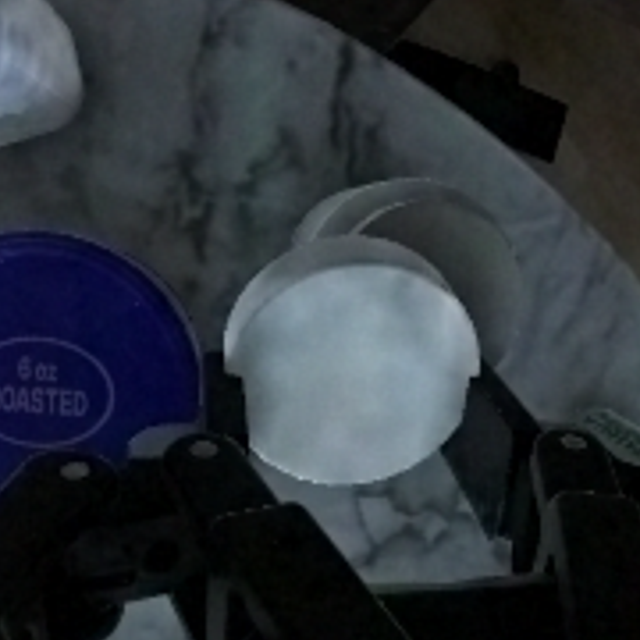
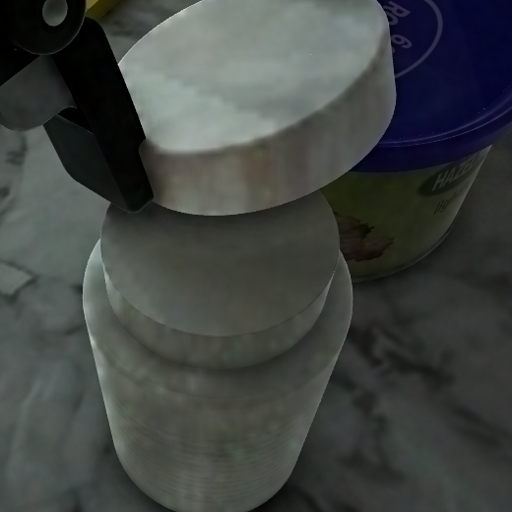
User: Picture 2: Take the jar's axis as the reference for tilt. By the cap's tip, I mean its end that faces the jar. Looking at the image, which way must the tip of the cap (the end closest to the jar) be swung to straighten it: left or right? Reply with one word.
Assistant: left
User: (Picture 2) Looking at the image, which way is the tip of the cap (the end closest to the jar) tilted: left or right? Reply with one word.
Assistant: right
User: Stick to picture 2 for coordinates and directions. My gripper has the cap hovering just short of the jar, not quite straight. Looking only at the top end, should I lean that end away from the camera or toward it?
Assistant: Toward the camera.
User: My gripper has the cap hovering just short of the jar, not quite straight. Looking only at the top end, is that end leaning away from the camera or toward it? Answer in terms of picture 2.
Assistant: Away from the camera.
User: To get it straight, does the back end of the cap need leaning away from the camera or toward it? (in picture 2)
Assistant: Toward the camera
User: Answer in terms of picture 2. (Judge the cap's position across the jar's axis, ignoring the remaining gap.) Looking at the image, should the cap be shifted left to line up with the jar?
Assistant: Yes
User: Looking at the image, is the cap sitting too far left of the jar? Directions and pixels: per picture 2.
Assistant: No
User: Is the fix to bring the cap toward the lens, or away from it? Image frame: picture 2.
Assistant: Toward the lens, 20.1 mm.
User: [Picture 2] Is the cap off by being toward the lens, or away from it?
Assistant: Away from the lens, 20.1 mm.
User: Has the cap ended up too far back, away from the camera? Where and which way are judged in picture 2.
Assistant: Yes
